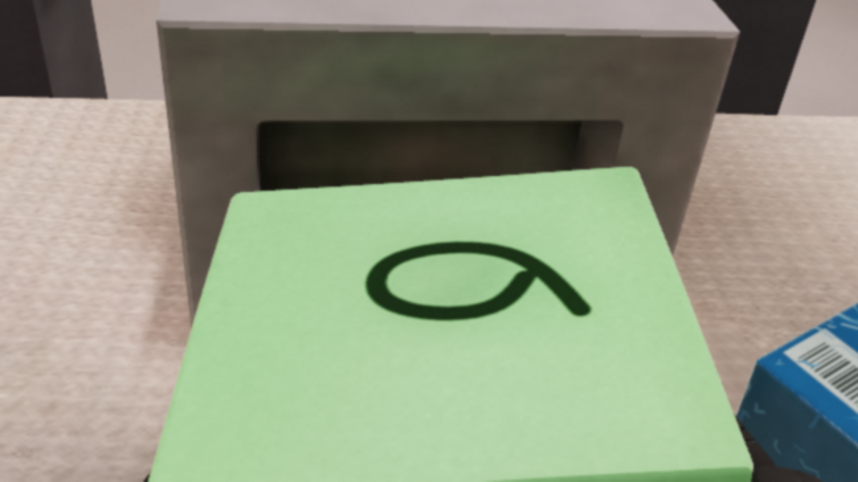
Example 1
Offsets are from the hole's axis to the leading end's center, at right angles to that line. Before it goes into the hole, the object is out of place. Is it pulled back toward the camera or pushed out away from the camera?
Pulled back
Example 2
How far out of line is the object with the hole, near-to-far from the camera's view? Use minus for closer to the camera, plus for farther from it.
-7.6 mm
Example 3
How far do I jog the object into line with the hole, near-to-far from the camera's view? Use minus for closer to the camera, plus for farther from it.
+7.6 mm
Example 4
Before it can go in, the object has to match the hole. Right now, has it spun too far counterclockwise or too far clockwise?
counterclockwise
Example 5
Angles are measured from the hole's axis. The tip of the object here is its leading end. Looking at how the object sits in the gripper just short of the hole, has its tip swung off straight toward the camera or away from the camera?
Its tip has swung 6° away from the camera.
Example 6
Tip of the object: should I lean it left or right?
Left.
